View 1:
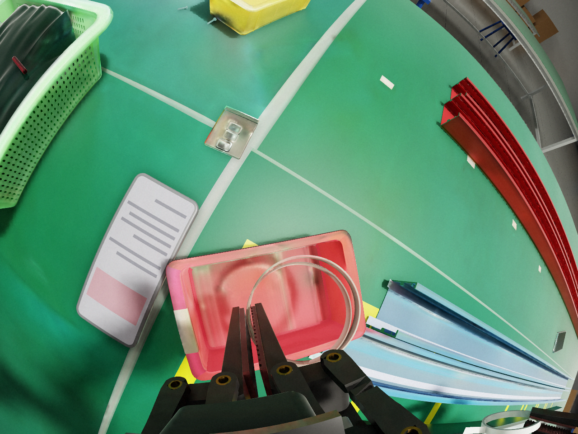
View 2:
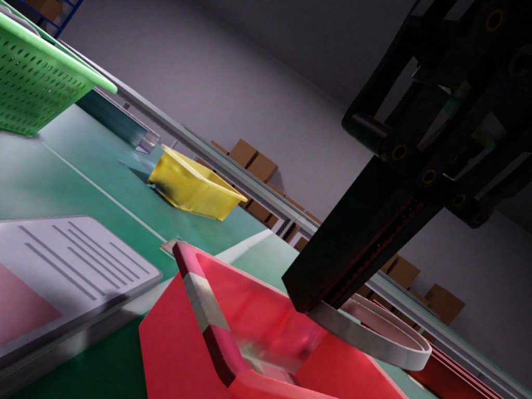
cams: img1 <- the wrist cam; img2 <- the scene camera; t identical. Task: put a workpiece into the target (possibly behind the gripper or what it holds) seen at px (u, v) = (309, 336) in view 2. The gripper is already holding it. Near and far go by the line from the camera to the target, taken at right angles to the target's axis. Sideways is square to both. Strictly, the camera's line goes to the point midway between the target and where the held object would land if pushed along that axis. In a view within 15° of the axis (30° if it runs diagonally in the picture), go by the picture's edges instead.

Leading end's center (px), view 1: (299, 312)
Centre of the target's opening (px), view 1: (275, 307)
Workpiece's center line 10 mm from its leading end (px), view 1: (302, 314)
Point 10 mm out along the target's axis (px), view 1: (278, 310)
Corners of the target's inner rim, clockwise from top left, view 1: (178, 268), (341, 237), (357, 332), (204, 373)
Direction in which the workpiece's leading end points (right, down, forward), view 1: [-0.12, 0.26, 0.96]
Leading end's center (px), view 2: (347, 327)
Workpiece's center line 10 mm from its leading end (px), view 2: (355, 310)
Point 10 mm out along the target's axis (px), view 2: (320, 322)
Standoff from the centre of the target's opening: 16 mm
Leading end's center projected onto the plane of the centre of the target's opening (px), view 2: (329, 349)
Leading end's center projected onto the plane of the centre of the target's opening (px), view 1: (293, 308)

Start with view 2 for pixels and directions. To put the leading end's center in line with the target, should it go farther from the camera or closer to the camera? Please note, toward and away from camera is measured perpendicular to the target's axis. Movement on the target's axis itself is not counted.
Closer

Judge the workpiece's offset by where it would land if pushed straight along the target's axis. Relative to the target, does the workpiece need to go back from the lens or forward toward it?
Forward toward the lens, 8 mm.

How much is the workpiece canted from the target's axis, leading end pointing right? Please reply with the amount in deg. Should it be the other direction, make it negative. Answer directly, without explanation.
+10.7

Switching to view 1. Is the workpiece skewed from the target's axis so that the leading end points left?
No

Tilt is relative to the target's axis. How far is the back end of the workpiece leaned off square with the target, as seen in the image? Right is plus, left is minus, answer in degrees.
-8.7°
